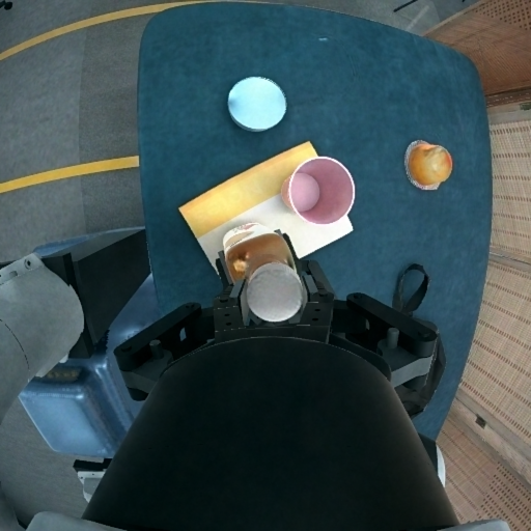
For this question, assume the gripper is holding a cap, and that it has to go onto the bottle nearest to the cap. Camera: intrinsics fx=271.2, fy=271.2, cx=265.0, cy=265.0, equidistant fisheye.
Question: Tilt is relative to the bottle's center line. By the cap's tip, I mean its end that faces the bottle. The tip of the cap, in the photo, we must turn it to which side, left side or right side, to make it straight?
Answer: left

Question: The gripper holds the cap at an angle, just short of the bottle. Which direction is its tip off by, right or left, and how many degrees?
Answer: Right, 12.3 degrees
